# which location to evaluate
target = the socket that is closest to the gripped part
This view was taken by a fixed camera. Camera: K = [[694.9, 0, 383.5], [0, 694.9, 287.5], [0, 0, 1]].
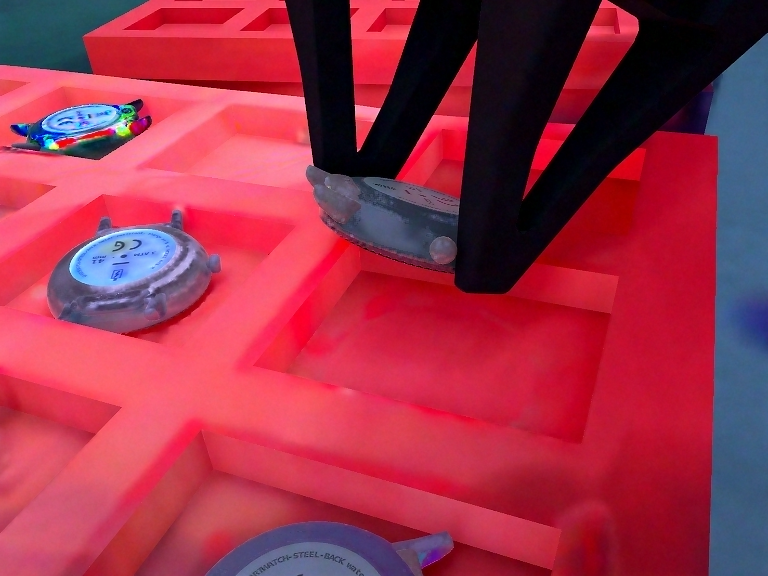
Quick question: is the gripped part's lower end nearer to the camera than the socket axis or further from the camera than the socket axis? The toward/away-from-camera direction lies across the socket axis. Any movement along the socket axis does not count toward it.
further
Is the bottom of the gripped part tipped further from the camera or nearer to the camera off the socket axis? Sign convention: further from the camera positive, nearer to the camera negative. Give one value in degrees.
-19
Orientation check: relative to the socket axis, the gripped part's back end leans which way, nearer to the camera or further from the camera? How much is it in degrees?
19° further
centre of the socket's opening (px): [447, 319]
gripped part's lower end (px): [409, 243]
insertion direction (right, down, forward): [0.06, 0.81, 0.59]
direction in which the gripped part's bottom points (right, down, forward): [-0.26, 0.92, 0.29]
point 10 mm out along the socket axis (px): [446, 282]
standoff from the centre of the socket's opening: 14.0 mm
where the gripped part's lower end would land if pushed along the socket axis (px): [411, 293]
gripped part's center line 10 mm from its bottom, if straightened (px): [408, 204]
